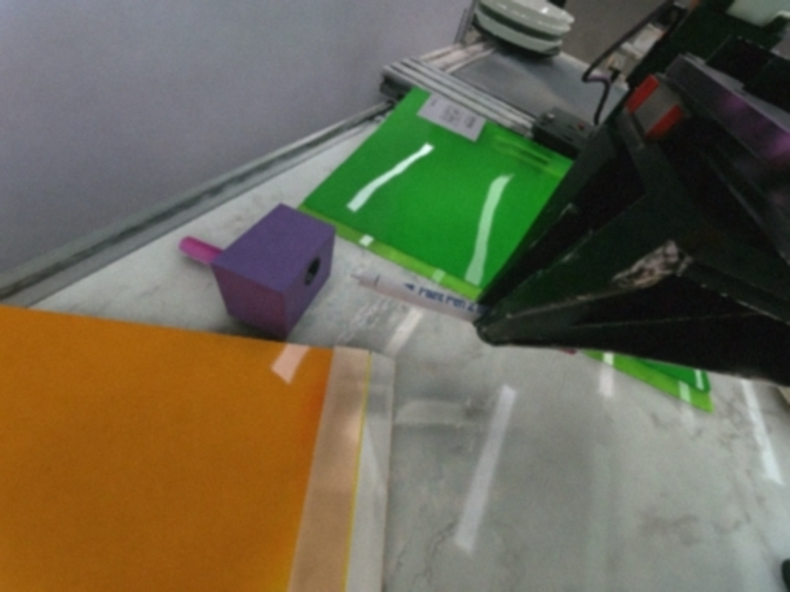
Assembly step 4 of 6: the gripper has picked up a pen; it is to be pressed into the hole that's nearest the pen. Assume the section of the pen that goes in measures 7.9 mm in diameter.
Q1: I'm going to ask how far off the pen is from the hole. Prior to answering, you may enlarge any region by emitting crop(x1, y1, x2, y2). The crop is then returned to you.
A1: crop(290, 150, 450, 310)
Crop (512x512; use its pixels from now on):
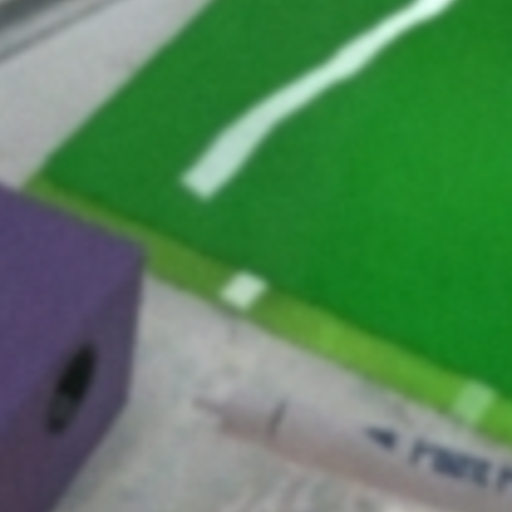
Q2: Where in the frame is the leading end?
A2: (192, 398)
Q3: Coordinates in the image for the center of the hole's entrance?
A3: (72, 389)
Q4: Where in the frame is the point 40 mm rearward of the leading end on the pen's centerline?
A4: (451, 479)
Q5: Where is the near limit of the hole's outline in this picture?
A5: (59, 384)
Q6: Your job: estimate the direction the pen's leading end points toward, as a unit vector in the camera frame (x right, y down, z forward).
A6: [-0.95, -0.30, 0.06]
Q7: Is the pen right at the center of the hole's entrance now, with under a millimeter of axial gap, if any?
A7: No
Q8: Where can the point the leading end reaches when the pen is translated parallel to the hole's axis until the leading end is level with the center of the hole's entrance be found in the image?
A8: (75, 348)
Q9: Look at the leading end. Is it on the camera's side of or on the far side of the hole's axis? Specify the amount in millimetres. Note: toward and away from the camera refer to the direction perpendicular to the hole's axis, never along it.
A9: Can't tell exactly from this view: somewhere between 10 mm to the camera's side and 1 mm to the far side. I'd look again from closer, or from another side.
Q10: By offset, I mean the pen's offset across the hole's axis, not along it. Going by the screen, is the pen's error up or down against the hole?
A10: The error is up on the screen.
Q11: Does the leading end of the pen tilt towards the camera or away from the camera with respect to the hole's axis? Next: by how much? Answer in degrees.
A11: Away, 3.8°
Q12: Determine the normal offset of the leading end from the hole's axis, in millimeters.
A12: 9 mm
